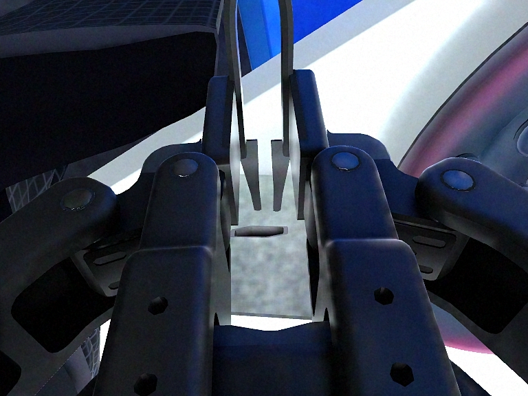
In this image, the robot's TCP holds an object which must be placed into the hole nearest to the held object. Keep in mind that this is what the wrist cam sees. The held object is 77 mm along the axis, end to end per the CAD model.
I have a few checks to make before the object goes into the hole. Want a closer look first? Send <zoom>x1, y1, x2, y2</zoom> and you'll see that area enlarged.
<zoom>170, 60, 350, 240</zoom>
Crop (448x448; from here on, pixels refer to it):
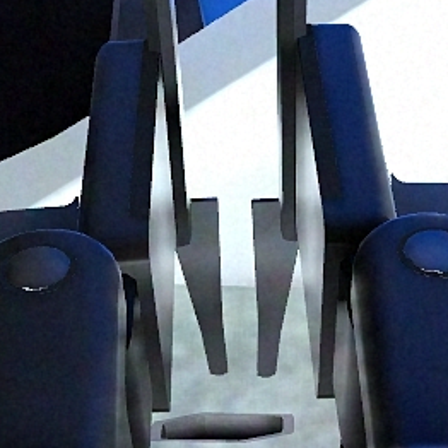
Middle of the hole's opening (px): [222, 427]
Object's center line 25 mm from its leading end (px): [235, 220]
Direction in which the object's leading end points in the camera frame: [0.04, 0.78, 0.62]
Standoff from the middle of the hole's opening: 6.3 mm
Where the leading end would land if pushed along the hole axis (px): [243, 407]

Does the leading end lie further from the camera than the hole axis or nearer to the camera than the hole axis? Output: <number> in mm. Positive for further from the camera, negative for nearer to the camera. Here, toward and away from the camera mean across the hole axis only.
+3.8

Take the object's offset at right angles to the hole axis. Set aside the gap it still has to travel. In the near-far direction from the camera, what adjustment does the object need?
Move it nearer the camera.

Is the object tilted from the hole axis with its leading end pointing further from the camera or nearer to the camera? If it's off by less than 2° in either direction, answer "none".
none

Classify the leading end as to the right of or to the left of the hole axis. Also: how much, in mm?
3.2 mm right
